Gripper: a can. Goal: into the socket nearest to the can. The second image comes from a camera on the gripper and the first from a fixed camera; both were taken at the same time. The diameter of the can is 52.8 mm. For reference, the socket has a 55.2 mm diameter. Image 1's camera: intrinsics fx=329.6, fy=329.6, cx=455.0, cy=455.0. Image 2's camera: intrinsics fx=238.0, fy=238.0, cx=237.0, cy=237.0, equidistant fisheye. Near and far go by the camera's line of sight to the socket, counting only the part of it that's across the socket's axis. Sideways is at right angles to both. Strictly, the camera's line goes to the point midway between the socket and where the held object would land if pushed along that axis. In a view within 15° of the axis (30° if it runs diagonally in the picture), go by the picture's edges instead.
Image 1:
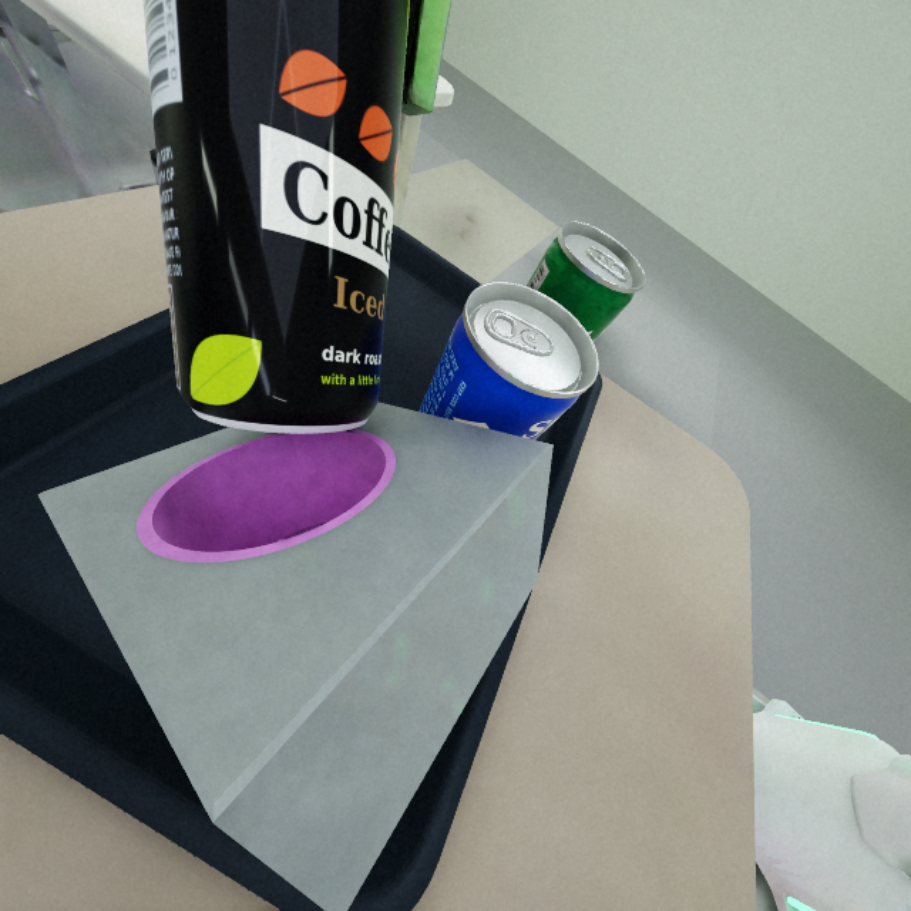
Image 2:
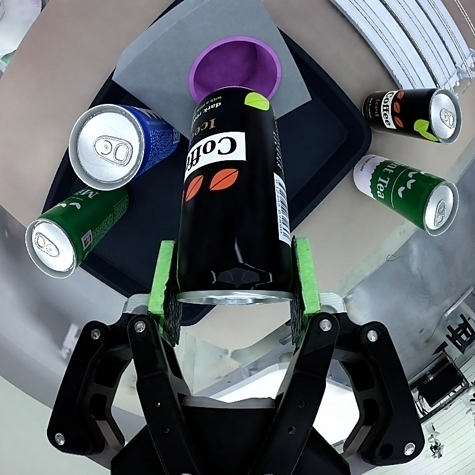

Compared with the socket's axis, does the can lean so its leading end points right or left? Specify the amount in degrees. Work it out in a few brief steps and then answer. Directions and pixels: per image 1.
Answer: Leading end at (289, 415)
50 mm back along its center line: (290, 233)
If it were straight, that would be at (228, 219)
The difference has a component of 60.5 px right
At about 4.38 px/mm, that's 60.5 / 4.38 = 13.8 mm
Its tail end leans asin(13.8 / 50) = 16° that way, so its leading end points left
=> 16° left

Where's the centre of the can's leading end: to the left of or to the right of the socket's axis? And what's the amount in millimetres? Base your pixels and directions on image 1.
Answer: 6.7 mm right

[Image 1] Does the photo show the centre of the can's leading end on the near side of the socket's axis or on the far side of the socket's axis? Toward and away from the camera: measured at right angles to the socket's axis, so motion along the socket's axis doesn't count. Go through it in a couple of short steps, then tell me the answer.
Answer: Image 1: leading end at (289, 415), socket at (282, 474)
Image 2: leading end at (234, 113), socket at (236, 79)
Let g be the gap along the axis, d the offset away from image 1's camera, and s the offset to the right in image 1
s ≈ 6.7 mm
In image 1 it looks 17.0 mm out along the axis: 0.89 g + 0.46 d - 0.02 s = 17.0
In image 2 it looks 18.5 mm out along the axis: 0.49 g + 0.81 d - 0.33 s = 18.5
Solving: g = 8.8 mm, d = 20.3 mm
=> Far side

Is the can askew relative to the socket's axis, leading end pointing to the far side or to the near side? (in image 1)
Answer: Near side
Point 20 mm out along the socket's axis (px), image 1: (256, 404)
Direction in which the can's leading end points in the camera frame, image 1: [-0.14, 0.95, 0.28]
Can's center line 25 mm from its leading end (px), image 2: (234, 140)
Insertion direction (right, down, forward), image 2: [-0.27, -0.86, 0.44]
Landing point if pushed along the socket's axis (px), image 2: (231, 107)
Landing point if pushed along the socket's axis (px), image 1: (297, 440)
